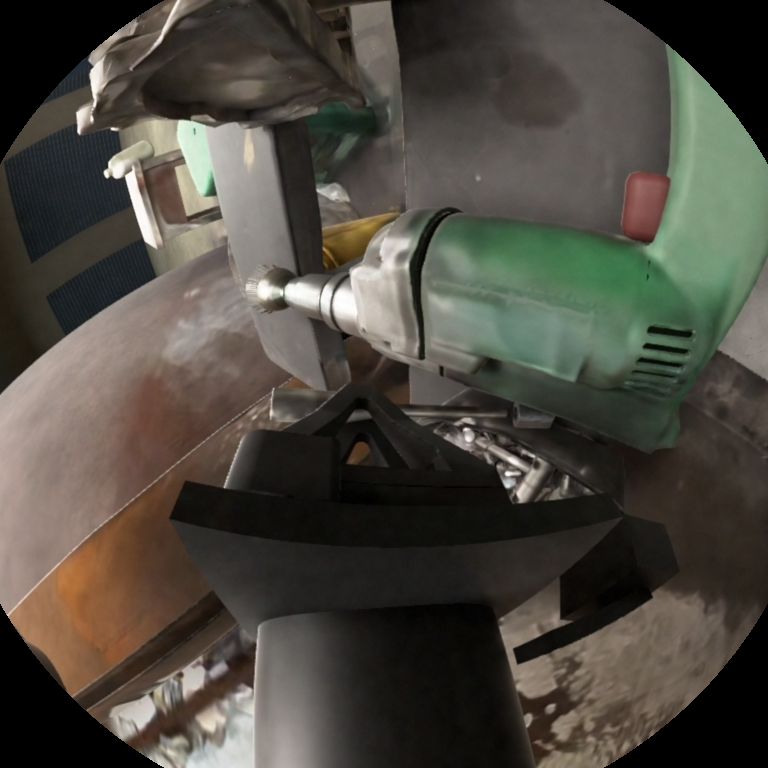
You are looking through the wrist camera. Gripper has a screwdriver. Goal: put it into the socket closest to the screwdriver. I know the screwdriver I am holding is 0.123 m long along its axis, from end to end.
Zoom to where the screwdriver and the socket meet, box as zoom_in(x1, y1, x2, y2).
zoom_in(440, 360, 540, 460)
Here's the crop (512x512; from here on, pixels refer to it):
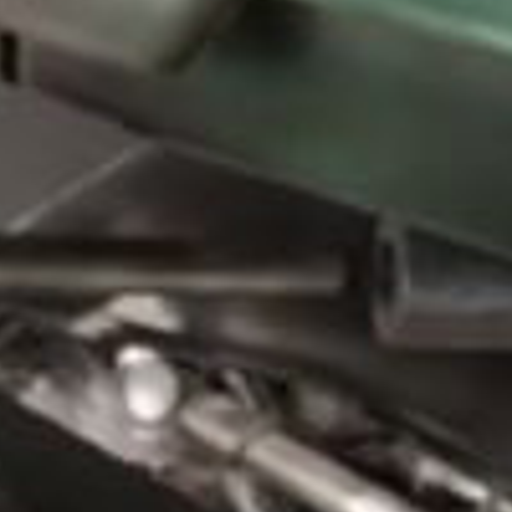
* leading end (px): [352, 270]
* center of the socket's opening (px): [387, 275]
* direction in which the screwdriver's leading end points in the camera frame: [0.96, 0.06, 0.26]
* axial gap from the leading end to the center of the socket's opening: 4.0 mm
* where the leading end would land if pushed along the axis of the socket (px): [387, 271]
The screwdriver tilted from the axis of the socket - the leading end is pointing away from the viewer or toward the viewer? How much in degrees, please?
away, 26°
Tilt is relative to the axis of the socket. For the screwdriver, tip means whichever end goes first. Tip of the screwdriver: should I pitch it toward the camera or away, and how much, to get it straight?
Toward, 26°
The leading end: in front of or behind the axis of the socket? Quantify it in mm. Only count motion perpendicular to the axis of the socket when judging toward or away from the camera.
Unclear from this view: somewhere between 5.0 mm in front and 6.0 mm behind. I'd look again from closer, or from another side.
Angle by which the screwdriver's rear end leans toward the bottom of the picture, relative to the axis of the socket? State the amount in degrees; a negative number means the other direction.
1
